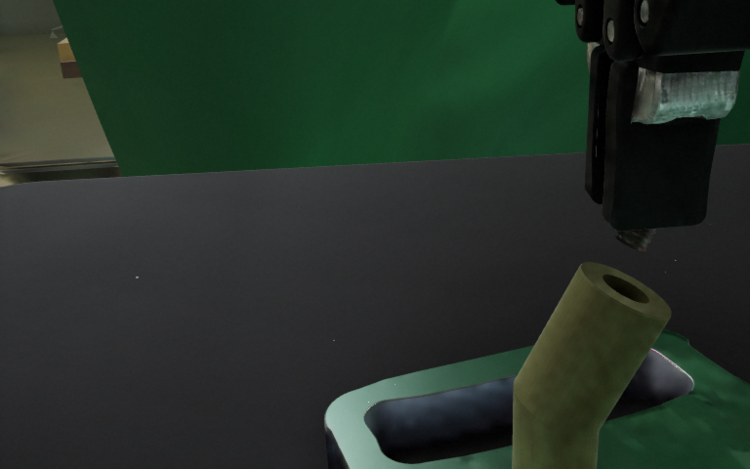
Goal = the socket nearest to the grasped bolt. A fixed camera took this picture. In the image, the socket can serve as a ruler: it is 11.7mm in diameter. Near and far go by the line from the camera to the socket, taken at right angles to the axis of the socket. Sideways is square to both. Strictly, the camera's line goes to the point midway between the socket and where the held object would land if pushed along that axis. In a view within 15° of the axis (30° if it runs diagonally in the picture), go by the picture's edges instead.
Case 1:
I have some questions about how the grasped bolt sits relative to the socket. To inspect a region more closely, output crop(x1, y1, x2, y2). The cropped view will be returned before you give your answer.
crop(550, 220, 680, 350)
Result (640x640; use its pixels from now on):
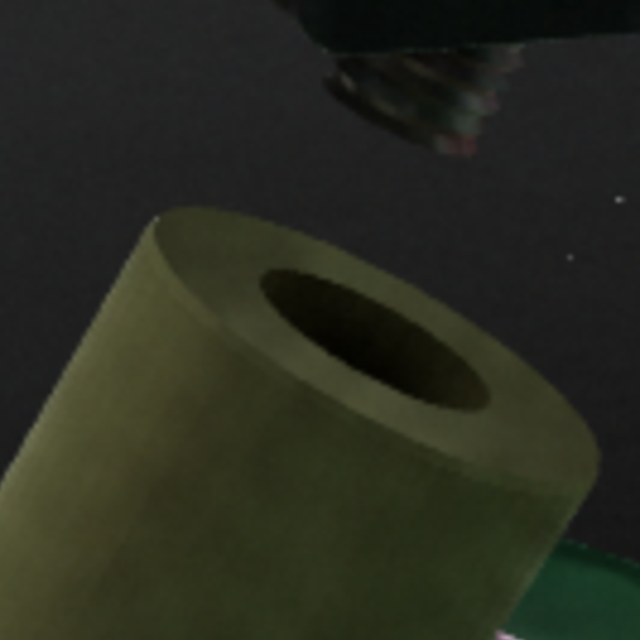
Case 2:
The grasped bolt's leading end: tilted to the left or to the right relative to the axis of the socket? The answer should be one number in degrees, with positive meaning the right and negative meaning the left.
2
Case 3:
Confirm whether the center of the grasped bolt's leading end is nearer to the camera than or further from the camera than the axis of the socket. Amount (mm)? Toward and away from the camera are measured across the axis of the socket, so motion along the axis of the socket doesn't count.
further, 8 mm
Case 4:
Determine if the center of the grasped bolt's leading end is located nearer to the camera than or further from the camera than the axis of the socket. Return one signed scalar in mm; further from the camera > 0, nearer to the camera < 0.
8
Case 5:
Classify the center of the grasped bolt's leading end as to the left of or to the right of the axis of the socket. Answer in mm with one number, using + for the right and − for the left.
-4
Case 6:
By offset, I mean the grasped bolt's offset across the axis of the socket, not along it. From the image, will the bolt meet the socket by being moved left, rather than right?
No
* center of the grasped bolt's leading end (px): (398, 114)
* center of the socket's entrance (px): (374, 339)
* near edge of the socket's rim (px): (357, 371)
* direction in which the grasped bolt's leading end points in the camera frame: [-0.35, 0.86, 0.36]
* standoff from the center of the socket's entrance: 8 mm
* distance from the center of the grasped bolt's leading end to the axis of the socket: 9 mm
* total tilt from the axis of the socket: 2°
